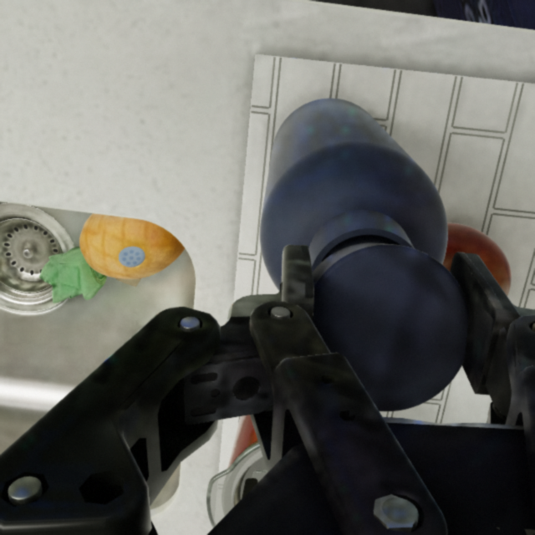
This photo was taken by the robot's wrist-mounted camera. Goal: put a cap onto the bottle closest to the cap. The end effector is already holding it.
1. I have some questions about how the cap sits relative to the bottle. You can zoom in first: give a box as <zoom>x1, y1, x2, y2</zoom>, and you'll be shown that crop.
<zoom>235, 150, 535, 450</zoom>
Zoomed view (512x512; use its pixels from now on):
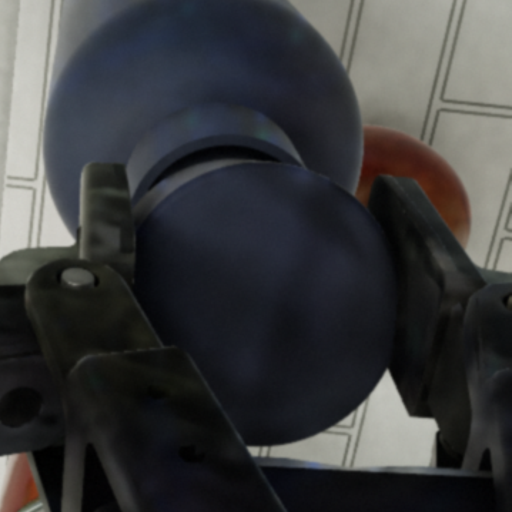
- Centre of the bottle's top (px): (224, 228)
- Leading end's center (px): (230, 281)
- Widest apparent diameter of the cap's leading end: 246 px
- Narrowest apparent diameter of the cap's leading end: 242 px
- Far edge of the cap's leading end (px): (268, 396)
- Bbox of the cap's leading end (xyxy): [107, 159, 353, 402]
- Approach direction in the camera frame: [0.03, -0.36, 0.93]
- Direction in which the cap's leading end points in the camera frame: [0.01, -0.06, 1.00]
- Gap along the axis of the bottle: 15.4 mm
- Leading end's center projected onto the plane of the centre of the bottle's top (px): (220, 245)
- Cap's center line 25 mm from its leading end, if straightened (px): (250, 354)
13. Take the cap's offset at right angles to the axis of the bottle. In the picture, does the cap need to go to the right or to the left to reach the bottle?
It needs to go to the right.
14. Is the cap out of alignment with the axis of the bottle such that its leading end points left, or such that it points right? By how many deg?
Left, 7°
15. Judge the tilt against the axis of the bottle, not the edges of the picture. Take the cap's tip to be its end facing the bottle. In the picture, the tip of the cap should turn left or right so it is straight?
right
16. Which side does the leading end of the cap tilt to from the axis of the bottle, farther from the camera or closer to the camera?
Farther
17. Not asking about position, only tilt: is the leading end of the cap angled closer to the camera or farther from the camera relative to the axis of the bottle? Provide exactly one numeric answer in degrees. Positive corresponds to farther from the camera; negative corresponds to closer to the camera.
17
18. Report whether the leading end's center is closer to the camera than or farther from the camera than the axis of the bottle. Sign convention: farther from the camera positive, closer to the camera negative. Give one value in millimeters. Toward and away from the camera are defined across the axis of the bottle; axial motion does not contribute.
3.2
